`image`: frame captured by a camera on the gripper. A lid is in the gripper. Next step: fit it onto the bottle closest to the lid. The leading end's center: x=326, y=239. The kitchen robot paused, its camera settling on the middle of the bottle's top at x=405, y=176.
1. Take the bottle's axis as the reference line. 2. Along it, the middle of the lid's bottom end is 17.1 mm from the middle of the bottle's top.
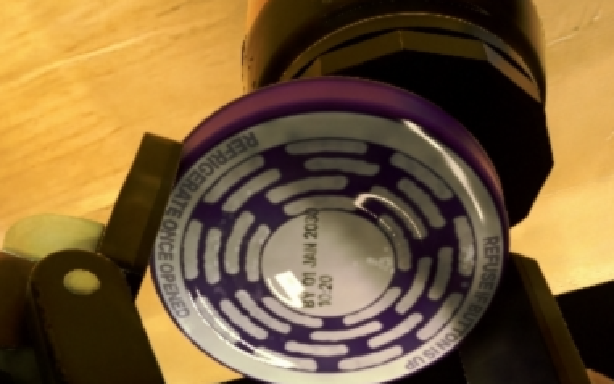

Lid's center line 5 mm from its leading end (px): x=327, y=255
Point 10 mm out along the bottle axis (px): x=410, y=210
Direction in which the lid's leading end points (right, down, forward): [0.01, -0.57, 0.82]
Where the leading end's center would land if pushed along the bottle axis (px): x=325, y=179

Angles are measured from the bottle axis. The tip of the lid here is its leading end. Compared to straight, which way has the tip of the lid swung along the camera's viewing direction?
Away from the camera

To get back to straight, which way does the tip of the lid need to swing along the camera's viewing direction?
Toward the camera

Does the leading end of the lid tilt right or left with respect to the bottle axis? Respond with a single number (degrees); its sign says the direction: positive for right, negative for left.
-1
